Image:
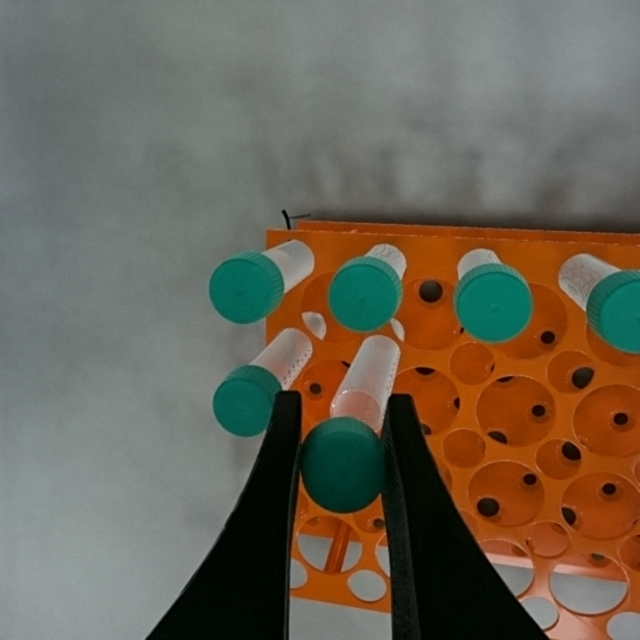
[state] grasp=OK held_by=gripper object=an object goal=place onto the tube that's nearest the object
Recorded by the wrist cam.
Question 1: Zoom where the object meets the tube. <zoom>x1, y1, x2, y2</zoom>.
<zoom>260, 360, 450, 550</zoom>
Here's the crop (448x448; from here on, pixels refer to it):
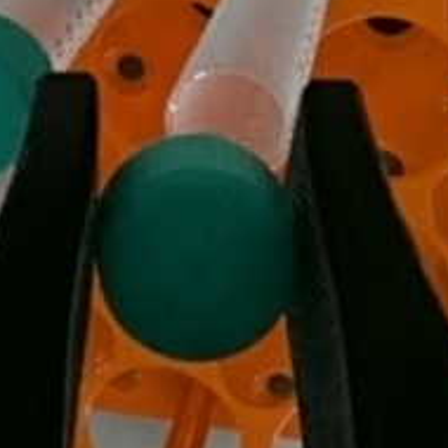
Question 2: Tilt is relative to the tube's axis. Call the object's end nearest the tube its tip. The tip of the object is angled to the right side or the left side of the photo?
It is angled to the left side.
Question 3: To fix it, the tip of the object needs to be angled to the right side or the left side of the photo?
It needs to be angled to the right side.
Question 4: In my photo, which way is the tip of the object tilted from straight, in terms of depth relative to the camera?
Away from the camera
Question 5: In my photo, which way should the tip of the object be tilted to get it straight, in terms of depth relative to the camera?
Toward the camera
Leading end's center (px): (193, 231)
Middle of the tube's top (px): (229, 125)
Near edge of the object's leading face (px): (224, 137)
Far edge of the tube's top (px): (208, 181)
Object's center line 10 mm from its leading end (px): (197, 263)
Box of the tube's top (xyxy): [164, 65, 293, 186]
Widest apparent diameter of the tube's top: 131 px
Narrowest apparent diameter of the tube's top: 118 px
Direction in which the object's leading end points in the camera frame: [0.01, -0.08, 1.00]
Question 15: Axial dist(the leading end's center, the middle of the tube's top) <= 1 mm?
No
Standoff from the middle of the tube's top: 28.4 mm
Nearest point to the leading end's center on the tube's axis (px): (190, 229)
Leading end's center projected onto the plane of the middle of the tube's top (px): (231, 126)
